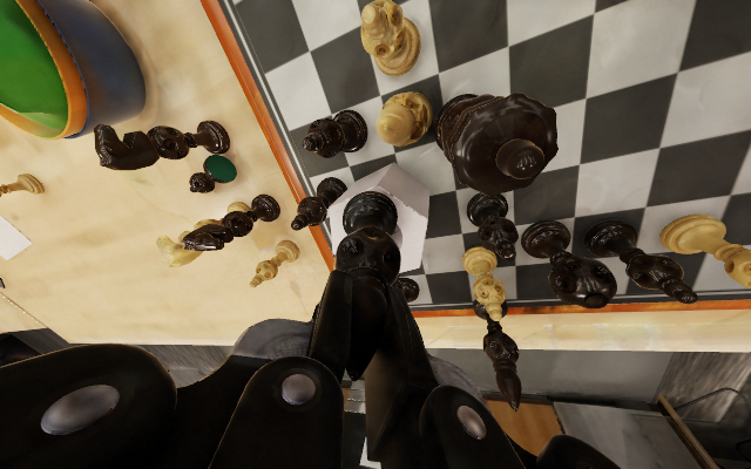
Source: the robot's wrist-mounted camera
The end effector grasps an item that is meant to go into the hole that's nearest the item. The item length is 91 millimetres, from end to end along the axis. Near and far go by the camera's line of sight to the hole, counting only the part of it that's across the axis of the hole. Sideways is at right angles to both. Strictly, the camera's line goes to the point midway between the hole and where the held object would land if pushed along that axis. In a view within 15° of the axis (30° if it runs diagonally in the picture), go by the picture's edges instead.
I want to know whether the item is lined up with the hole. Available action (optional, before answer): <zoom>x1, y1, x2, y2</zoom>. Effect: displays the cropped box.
<zoom>130, 59, 540, 469</zoom>
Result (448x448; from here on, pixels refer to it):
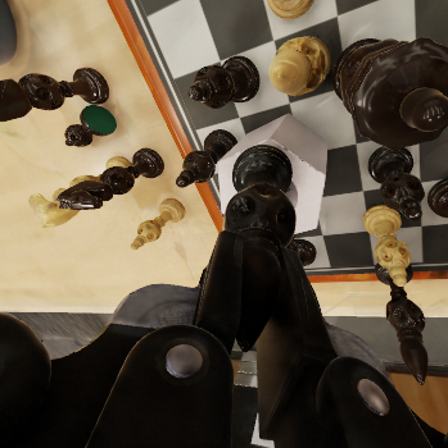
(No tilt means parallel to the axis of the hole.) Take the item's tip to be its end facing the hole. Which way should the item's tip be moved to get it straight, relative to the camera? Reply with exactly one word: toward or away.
toward
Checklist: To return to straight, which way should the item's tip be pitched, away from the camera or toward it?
The tip should be pitched 7° toward the camera.
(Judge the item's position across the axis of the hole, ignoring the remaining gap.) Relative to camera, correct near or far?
Far
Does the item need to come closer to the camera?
No.
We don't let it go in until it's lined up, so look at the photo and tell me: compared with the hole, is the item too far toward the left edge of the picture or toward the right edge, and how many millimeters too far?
Toward the left edge, 9 mm
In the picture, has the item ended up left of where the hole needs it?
Yes
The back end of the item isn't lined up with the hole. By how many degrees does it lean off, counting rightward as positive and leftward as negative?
+10°
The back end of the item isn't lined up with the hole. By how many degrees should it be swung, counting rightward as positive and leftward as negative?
-10°
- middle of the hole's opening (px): (268, 196)
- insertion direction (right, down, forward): [0.22, -0.49, 0.84]
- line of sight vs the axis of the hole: 33 degrees
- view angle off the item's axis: 23 degrees
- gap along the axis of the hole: 5 mm
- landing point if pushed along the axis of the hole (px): (265, 168)
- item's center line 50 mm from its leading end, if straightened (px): (229, 231)
